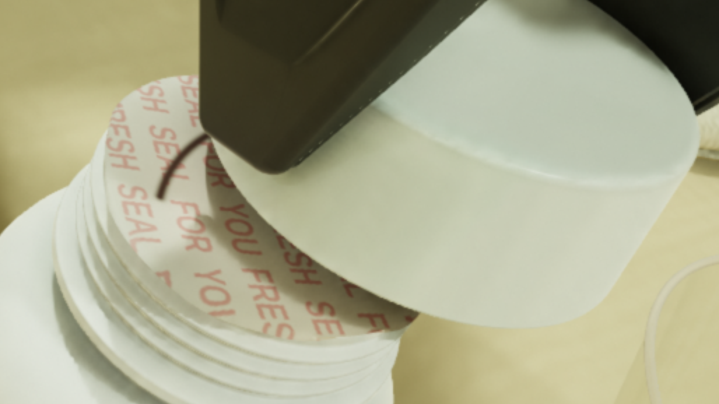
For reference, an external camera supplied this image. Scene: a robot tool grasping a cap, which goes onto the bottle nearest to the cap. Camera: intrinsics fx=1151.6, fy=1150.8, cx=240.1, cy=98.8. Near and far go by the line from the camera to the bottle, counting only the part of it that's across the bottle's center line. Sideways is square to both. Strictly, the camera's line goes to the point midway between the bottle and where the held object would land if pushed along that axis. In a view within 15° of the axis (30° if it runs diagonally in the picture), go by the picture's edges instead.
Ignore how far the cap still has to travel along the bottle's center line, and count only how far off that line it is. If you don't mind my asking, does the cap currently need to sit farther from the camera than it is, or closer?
closer
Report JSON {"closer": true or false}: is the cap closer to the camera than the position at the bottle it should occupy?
{"closer": false}
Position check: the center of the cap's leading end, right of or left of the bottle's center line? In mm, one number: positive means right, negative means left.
10.0
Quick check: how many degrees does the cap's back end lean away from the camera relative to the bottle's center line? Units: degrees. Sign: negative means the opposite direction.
2
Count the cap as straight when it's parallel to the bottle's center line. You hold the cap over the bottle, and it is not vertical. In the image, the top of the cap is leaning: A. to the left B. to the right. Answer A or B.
A
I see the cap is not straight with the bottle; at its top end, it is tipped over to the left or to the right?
It is tipped to the left.
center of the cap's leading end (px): [414, 168]
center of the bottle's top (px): [280, 196]
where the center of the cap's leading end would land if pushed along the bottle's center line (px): [389, 206]
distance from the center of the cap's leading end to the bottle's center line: 13.1 mm
